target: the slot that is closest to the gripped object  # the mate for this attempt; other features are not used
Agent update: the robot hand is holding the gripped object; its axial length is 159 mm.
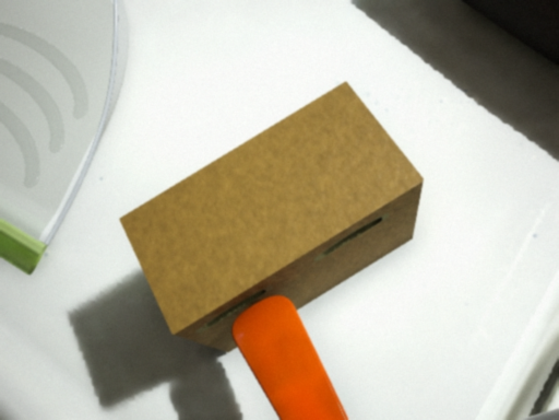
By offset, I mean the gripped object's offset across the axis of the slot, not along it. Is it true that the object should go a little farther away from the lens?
No
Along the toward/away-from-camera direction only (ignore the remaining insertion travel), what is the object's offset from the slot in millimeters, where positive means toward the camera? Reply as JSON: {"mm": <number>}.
{"mm": -3.2}
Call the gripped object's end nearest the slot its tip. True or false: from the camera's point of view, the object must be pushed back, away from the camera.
False
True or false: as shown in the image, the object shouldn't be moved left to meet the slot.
False
